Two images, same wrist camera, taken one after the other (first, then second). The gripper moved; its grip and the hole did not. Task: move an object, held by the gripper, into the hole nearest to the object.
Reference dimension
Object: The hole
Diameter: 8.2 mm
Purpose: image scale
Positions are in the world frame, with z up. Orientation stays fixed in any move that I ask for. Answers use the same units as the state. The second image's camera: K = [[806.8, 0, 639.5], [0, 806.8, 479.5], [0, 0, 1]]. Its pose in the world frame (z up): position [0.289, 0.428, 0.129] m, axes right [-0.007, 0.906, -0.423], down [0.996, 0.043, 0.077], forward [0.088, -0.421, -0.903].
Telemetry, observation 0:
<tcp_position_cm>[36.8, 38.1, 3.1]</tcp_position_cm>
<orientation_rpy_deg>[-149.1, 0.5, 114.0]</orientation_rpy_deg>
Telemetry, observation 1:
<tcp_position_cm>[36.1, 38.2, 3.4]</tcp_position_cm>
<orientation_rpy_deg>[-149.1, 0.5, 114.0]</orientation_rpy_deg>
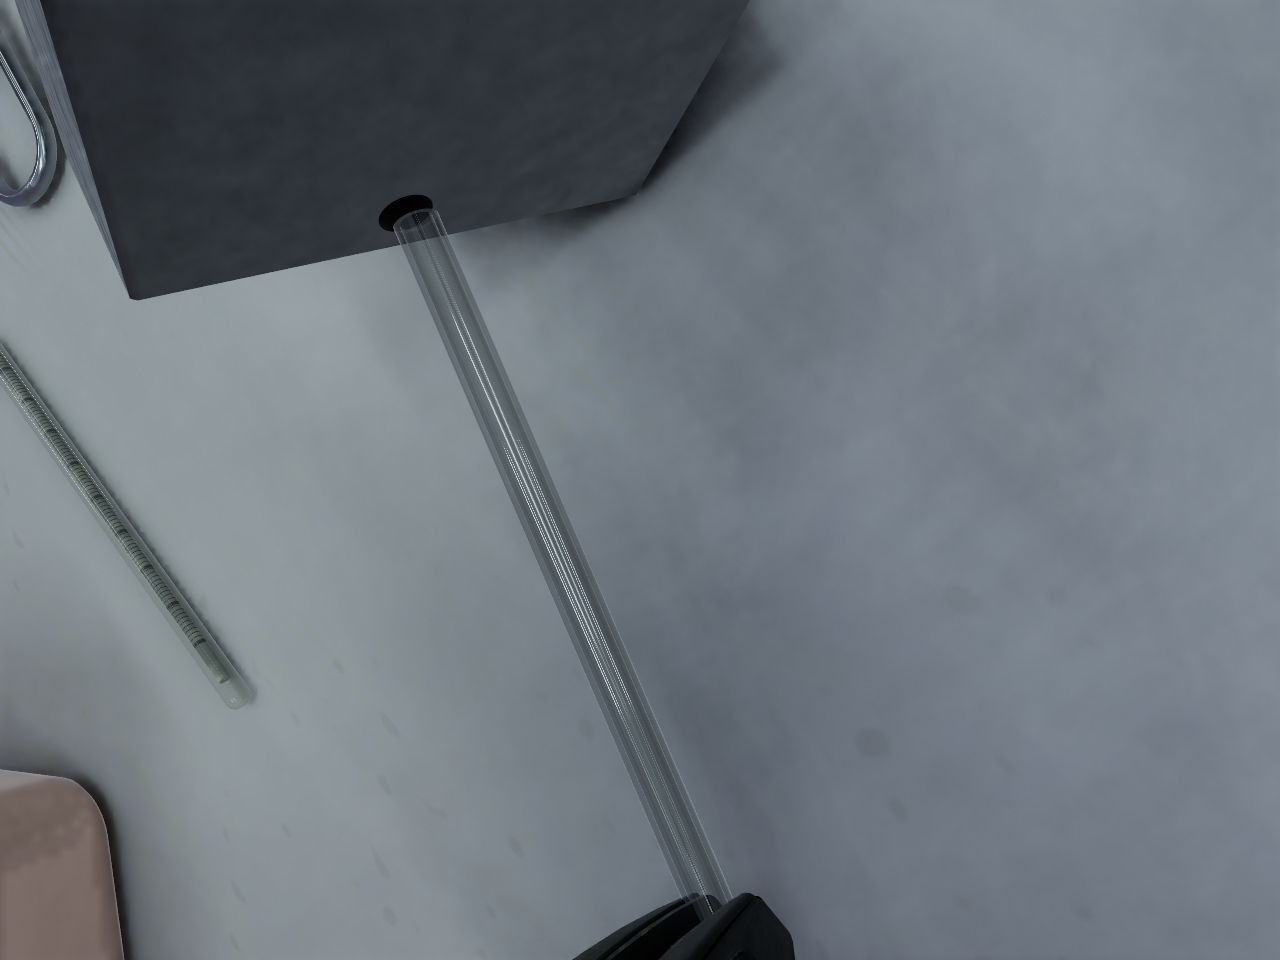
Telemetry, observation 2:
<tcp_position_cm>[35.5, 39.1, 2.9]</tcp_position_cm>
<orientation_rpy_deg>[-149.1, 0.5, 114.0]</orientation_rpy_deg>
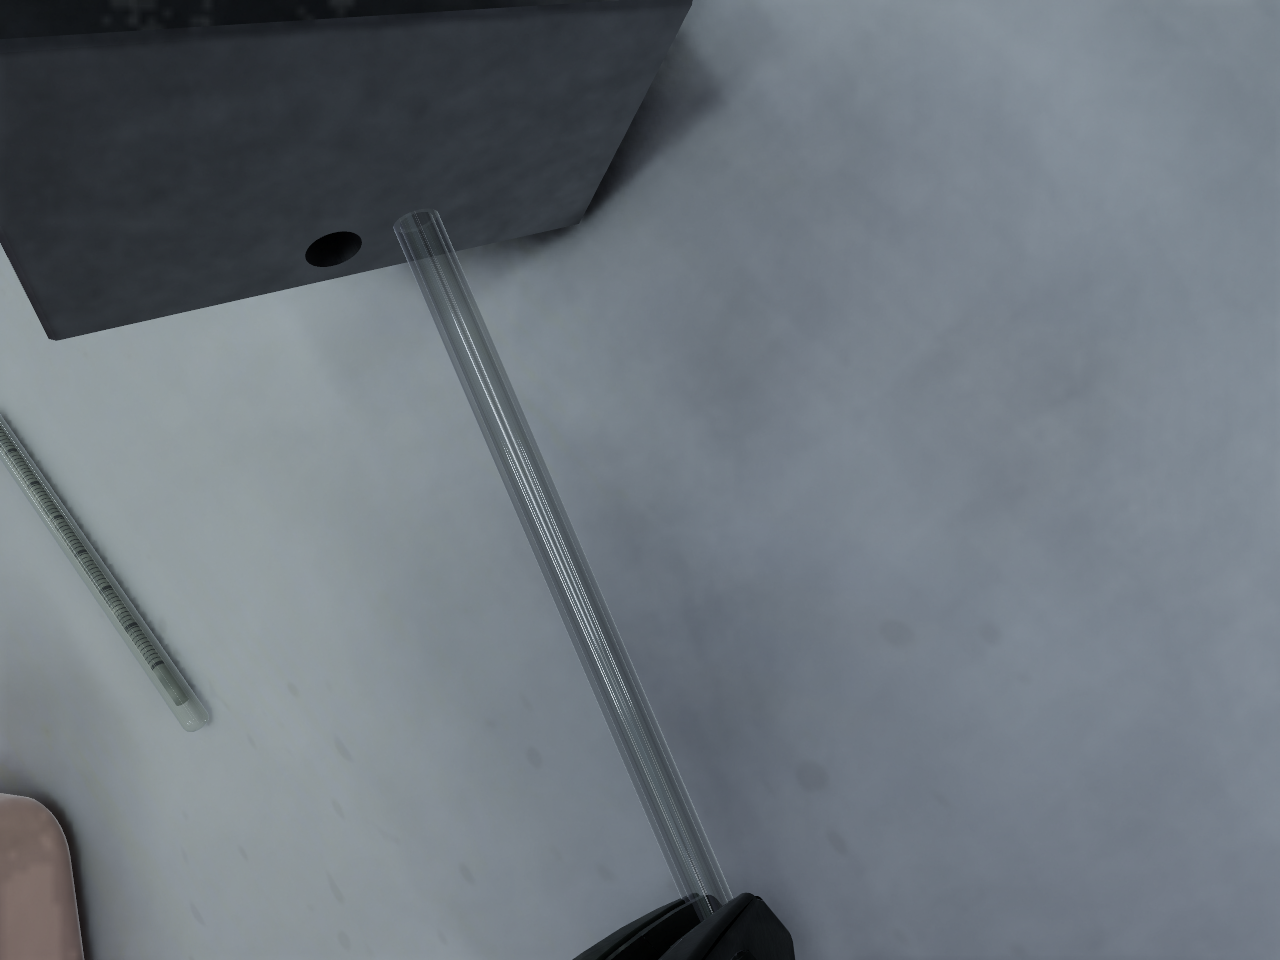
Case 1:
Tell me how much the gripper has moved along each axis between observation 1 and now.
[-0.6, 0.9, -0.5]
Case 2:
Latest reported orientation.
[-149.1, 0.5, 114.0]
